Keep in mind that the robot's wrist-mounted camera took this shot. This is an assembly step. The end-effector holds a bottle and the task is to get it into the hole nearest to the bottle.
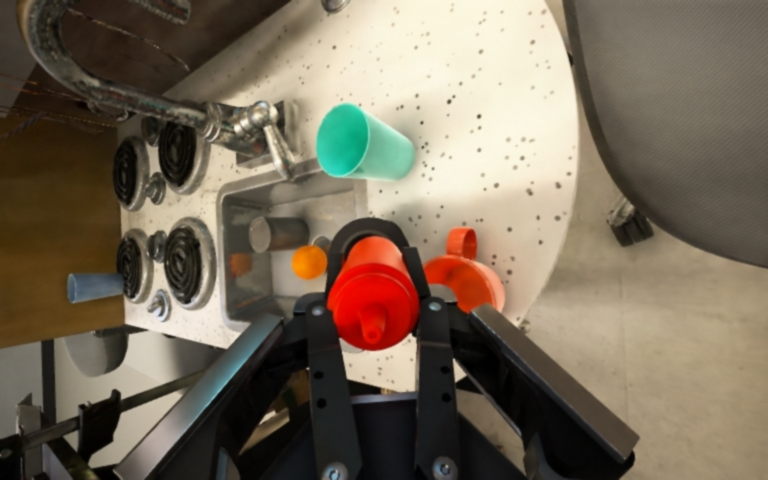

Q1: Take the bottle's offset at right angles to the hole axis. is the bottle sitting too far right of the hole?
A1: yes

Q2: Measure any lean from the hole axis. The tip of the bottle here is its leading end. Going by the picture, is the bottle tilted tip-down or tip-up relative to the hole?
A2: tip-up

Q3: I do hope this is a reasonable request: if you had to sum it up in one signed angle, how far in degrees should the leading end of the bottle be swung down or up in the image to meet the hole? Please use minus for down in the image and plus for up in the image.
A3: -7.2°

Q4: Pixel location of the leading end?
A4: (375,262)

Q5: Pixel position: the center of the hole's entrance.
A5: (370,259)

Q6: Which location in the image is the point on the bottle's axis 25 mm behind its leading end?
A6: (377,272)

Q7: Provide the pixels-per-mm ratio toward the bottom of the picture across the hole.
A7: 1.5

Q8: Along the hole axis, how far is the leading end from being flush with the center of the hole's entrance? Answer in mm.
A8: Unclear from nearly end-on: roughly 7 to 31 mm. A side view would settle it.

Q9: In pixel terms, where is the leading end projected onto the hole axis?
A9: (371,261)

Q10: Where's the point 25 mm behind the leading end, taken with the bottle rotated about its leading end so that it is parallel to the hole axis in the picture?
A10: (377,266)

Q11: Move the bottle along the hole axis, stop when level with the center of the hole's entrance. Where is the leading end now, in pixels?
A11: (373,260)

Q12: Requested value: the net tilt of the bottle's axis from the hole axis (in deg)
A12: 7.2
